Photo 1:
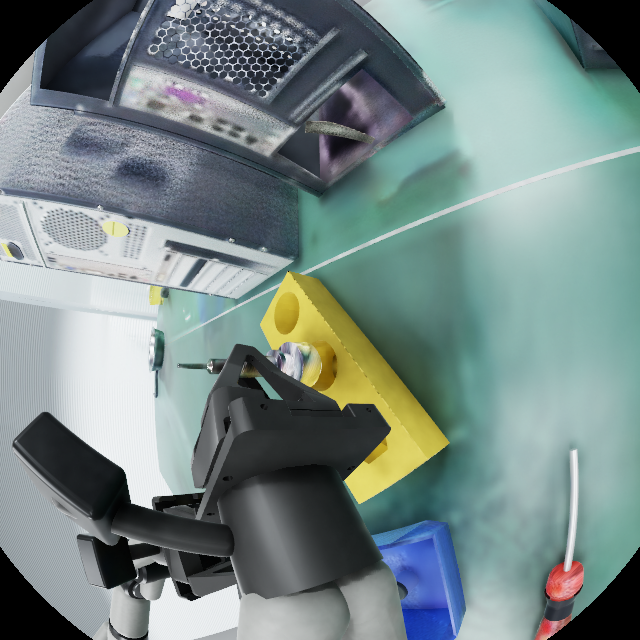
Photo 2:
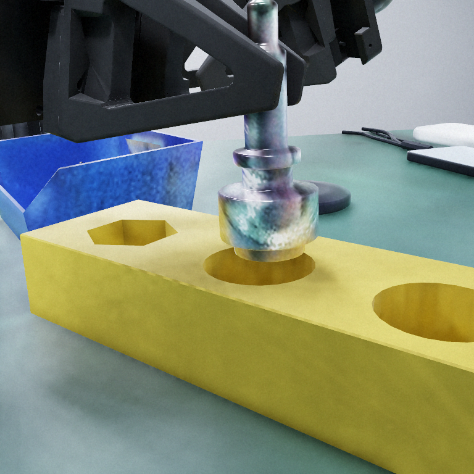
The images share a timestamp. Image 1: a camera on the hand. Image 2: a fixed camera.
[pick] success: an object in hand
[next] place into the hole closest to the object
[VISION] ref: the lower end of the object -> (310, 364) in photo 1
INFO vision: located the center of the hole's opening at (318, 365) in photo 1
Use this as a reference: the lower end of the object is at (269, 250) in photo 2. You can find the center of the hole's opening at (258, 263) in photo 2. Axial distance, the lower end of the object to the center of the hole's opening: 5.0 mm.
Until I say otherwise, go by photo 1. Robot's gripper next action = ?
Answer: Shift the object 3.9 mm to the near side. Then push it straight in.
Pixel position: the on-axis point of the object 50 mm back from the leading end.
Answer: (256, 366)
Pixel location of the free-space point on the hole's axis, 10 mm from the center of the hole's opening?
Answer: (309, 365)
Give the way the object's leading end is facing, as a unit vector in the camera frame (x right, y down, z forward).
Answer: [0.72, 0.09, 0.69]
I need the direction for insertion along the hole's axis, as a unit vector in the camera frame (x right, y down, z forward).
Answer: [0.74, 0.11, 0.67]
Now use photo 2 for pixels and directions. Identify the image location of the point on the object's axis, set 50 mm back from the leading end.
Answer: (265, 112)
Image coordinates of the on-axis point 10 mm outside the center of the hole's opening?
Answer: (258, 237)
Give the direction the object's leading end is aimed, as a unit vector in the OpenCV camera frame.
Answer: [0.05, 0.95, 0.29]
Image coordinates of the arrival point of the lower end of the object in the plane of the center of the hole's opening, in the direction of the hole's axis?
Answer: (269, 263)
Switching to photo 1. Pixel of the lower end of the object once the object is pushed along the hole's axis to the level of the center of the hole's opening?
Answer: (315, 364)
